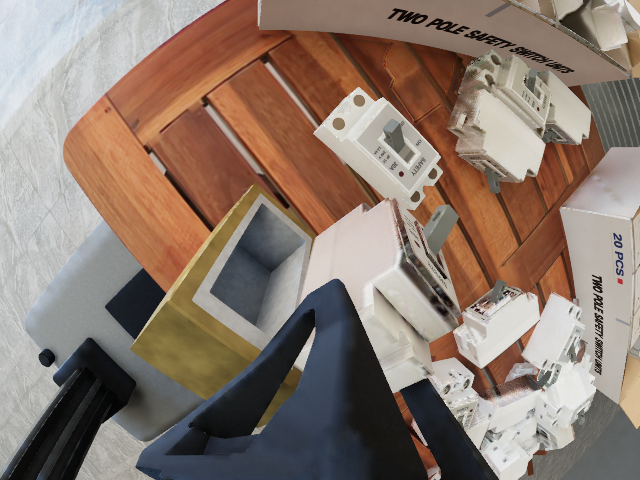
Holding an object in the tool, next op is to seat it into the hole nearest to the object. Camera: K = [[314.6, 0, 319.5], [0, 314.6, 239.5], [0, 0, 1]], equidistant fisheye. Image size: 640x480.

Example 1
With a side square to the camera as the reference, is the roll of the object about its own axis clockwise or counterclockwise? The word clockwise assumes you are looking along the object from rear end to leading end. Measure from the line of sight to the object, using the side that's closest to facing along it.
counterclockwise

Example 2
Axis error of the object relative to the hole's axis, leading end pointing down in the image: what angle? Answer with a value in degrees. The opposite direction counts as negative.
-3

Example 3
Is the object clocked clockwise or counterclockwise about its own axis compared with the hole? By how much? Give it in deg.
1° clockwise

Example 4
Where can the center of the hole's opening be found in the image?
(271, 262)

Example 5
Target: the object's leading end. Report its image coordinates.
(332, 311)

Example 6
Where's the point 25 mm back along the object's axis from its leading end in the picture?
(379, 282)

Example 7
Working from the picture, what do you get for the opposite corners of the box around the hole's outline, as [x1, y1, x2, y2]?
[208, 202, 309, 348]

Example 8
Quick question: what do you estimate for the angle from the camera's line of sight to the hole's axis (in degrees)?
57

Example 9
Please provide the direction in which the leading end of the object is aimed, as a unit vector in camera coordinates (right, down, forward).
[-0.73, 0.55, 0.40]

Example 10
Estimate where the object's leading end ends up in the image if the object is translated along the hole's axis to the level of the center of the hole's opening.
(313, 324)

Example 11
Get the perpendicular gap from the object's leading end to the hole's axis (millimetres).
34.1
